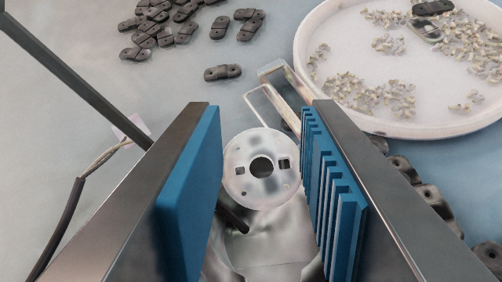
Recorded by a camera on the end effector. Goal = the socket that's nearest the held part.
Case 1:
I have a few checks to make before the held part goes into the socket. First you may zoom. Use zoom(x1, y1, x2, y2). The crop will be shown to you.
zoom(130, 12, 400, 282)
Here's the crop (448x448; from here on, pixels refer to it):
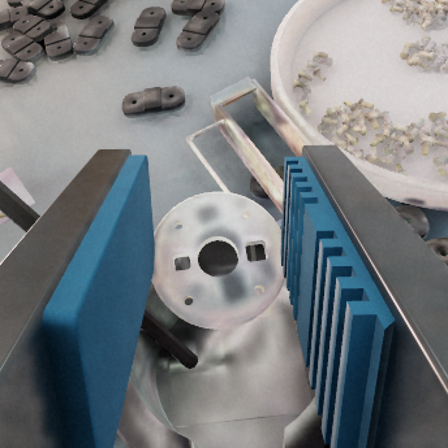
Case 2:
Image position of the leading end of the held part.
[217, 259]
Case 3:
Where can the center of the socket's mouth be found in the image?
[224, 333]
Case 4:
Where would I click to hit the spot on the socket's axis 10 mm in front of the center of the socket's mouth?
[218, 313]
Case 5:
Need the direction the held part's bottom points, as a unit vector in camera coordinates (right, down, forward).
[0.04, 0.30, 0.95]
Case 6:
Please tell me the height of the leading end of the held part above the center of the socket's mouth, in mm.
6.2 mm
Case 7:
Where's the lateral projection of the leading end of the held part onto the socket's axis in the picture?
[221, 321]
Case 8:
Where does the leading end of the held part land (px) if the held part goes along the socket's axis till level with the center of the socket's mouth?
[221, 274]
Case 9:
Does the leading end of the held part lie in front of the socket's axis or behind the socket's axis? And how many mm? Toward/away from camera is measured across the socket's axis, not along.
Behind, 12.0 mm
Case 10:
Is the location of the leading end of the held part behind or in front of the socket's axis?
Behind
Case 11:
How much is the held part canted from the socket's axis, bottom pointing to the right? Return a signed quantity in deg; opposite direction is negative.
-2.0
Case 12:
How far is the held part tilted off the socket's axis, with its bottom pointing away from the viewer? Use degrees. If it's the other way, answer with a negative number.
16.7
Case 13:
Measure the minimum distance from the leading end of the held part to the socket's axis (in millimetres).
12.3 mm
